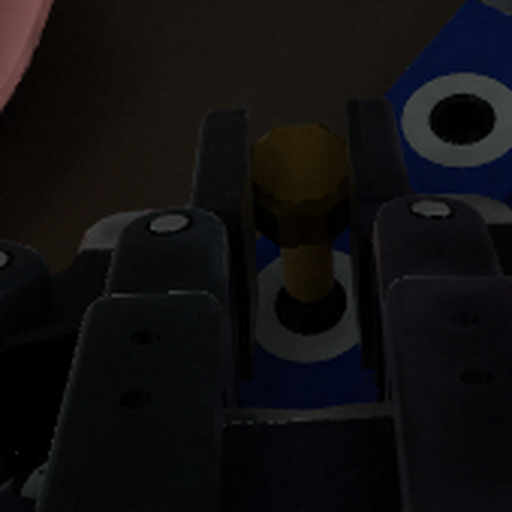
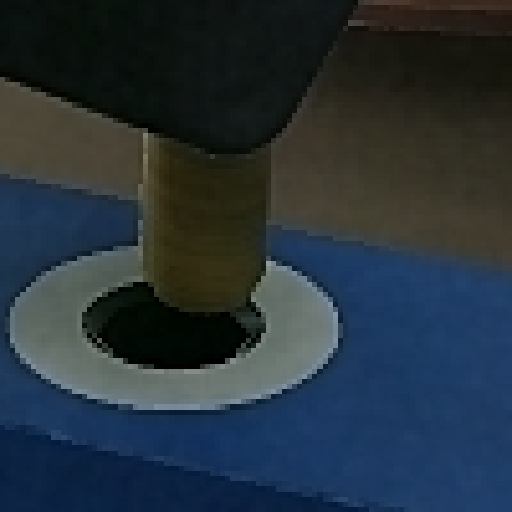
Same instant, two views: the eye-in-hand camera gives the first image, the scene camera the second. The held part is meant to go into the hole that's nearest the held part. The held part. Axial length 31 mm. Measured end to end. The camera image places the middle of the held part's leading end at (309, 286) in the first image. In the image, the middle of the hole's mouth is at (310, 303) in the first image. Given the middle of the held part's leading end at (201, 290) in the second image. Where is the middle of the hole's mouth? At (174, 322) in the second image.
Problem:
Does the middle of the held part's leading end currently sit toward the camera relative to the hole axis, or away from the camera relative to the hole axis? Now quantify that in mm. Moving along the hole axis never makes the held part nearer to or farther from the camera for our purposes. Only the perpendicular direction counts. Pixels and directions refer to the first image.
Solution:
1.7 mm away
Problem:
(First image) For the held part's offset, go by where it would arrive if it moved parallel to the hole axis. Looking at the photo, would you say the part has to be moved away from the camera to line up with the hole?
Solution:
No
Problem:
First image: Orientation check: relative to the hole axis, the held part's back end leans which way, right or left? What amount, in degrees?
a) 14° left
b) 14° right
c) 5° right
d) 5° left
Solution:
c
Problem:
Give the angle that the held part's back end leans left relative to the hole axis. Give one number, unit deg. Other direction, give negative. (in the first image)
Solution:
-5
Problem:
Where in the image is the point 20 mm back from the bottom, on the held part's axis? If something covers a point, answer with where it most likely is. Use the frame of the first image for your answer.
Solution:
(303, 209)
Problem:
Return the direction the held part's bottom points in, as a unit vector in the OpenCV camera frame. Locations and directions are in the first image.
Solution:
[0.02, 0.60, 0.80]
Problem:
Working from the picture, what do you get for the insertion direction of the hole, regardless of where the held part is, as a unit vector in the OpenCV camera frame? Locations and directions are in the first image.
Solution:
[0.10, 0.58, 0.81]
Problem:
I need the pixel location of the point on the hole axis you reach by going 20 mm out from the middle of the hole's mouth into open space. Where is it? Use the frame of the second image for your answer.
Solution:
(173, 28)
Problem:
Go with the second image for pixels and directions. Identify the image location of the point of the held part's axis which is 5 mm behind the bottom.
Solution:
(204, 220)
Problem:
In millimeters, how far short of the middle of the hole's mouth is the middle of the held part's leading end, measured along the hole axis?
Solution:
2.0 mm
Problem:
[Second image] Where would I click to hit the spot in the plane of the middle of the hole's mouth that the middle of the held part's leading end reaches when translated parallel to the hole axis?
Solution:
(201, 319)
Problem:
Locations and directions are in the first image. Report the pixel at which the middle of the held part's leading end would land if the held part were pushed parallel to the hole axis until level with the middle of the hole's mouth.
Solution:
(311, 293)
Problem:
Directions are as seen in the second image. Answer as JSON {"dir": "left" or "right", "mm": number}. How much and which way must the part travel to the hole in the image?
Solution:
{"dir": "left", "mm": 1.7}
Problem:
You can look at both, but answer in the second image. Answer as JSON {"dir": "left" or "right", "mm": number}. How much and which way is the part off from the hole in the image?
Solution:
{"dir": "right", "mm": 1.7}
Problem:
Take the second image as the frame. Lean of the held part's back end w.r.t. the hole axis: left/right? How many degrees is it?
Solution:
2° right
